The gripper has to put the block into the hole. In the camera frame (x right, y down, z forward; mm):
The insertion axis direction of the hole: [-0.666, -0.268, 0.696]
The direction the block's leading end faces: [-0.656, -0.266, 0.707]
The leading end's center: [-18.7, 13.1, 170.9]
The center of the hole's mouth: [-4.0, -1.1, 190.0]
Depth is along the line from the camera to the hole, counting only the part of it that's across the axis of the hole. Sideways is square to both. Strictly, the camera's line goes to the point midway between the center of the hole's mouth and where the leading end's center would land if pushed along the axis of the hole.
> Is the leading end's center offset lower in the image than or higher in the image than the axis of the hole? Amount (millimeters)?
20.2 mm lower
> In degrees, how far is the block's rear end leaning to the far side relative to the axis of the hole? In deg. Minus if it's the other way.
-1
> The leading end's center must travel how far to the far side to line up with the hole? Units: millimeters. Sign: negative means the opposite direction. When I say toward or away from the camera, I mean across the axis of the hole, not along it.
18.0
